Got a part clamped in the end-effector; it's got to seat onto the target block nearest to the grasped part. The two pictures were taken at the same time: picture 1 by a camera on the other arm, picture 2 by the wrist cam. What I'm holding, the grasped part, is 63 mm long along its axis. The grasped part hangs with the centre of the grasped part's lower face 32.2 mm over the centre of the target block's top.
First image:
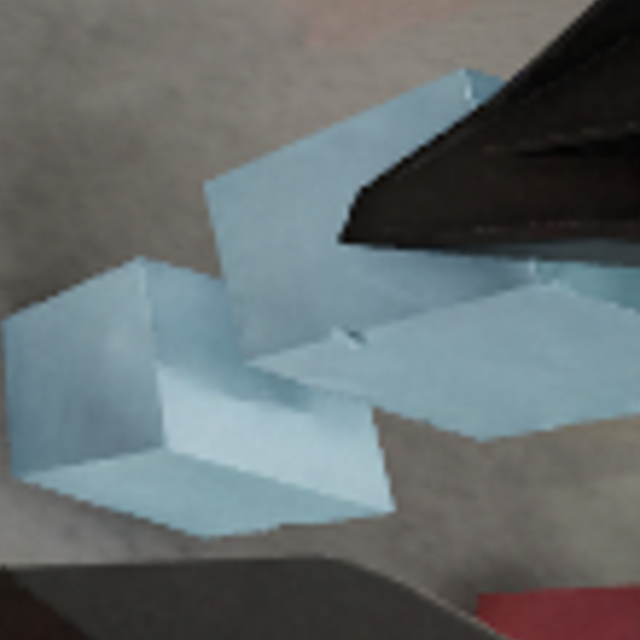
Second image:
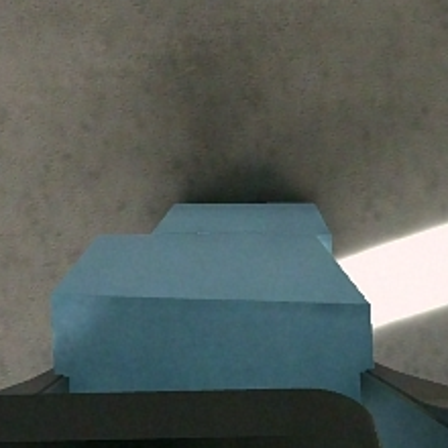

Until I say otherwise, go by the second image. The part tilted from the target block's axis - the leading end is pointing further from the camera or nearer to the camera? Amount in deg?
2 deg further
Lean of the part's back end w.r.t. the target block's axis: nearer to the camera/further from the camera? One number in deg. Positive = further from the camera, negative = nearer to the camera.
-2
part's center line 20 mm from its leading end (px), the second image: (209, 370)
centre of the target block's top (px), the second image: (243, 332)
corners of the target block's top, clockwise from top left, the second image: (150, 232), (332, 230), (340, 437), (155, 433)
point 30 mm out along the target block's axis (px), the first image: (366, 346)
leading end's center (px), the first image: (332, 304)
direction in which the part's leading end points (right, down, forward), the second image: [0.01, 0.09, 1.00]
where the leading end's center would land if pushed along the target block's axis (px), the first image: (224, 341)
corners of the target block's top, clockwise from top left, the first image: (139, 256), (349, 309), (399, 514), (166, 449)
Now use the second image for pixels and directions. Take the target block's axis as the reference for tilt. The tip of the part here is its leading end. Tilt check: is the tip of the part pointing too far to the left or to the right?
left
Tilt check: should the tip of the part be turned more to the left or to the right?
right
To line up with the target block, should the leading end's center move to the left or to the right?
right
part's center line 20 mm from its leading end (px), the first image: (418, 278)
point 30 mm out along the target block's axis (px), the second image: (240, 372)
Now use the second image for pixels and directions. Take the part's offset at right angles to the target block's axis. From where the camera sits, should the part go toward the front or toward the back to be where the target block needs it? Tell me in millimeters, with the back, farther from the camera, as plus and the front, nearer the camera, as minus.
+7.6 mm
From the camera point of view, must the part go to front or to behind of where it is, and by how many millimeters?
To behind, 7.6 mm
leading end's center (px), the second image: (208, 341)
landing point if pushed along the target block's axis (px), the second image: (216, 303)
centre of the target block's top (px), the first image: (260, 377)
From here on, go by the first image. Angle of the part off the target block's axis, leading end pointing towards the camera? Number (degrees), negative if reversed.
+5
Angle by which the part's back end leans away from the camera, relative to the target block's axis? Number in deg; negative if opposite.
+5
